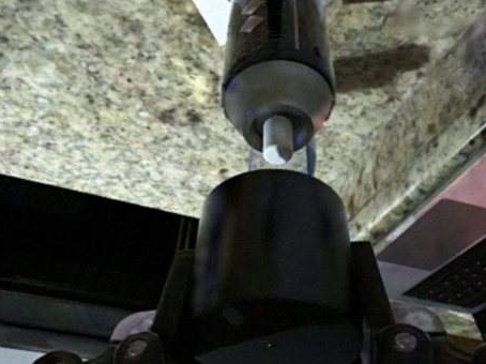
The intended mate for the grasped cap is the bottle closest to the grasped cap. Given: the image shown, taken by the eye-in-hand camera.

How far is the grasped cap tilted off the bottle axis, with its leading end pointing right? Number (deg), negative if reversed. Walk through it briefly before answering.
Leading end at [272, 221]
30 mm back along its center line: [272, 295]
If it were straight, that would be at [272, 300]
The difference has a component of 0.6 px right
At about 3.2 px/mm, that's 0.6 / 3.2 = 0.2 mm
Its tail end leans asin(0.2 / 30) = 0° that way
=> 0

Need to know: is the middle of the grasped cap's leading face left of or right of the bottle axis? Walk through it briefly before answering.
Leading end at [272, 221], bottle at [277, 156]
Gap along the axis ≈ 31.2 mm
Pushed straight on, it lands at [273, 155]
Its miss has a component of 4.7 px left
Scale that way ≈ 2.5 px/mm
Offset = 4.7 / 2.5 = 1.9 mm
=> Left

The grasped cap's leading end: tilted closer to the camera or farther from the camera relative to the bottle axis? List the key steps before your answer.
Leading end at [272, 221]
30 mm back along its center line: [272, 295]
If it were straight, that would be at [272, 300]
The difference has a component of 4.7 px closer to the camera
At about 1.32 px/mm, that's 4.7 / 1.32 = 3.6 mm
Its tail end leans asin(3.6 / 30) = 7° that way, so its leading end points farther from the camera
=> Farther
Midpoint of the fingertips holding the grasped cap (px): [273, 261]
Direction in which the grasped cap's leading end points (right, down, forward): [0.05, -0.71, 0.70]
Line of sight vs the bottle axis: 48°
